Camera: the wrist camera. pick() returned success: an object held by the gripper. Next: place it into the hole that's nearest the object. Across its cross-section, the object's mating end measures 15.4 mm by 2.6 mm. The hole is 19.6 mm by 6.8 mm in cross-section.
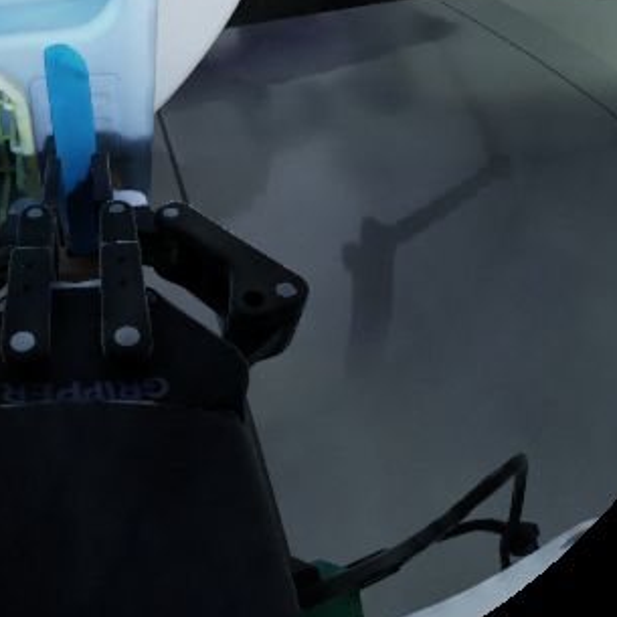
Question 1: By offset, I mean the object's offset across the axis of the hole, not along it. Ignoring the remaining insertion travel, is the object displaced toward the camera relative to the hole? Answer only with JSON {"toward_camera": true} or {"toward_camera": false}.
{"toward_camera": true}

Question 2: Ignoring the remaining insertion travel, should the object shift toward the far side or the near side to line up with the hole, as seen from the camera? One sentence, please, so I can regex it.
It should shift toward the far side.

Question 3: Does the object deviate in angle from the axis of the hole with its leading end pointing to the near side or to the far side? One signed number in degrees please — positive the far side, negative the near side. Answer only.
-9.4

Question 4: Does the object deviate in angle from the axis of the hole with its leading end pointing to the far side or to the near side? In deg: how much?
Near side, 9.4 degrees

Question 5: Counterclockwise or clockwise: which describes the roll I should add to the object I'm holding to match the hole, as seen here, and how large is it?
Clockwise, 18.9°.

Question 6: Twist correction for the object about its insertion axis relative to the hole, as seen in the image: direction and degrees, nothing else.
clockwise 18.9°

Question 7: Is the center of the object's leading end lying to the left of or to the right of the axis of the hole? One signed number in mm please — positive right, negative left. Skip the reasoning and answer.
0

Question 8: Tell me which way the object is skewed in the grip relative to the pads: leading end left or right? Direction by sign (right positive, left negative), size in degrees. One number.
1.1

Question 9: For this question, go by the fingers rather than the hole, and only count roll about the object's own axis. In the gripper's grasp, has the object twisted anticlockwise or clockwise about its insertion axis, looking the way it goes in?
Anticlockwise

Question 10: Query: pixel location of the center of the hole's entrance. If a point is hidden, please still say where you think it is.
(86, 251)

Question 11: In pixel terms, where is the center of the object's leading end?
(86, 253)

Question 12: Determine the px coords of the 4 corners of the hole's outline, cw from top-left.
(66, 247), (105, 244), (106, 254), (66, 257)

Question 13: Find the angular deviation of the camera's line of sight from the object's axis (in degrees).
49.5 degrees

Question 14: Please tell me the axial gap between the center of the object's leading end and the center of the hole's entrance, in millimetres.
3 mm

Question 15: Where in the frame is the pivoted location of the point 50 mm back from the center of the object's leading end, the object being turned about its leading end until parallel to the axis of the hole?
(74, 177)

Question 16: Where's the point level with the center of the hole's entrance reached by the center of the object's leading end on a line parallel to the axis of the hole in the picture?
(87, 257)
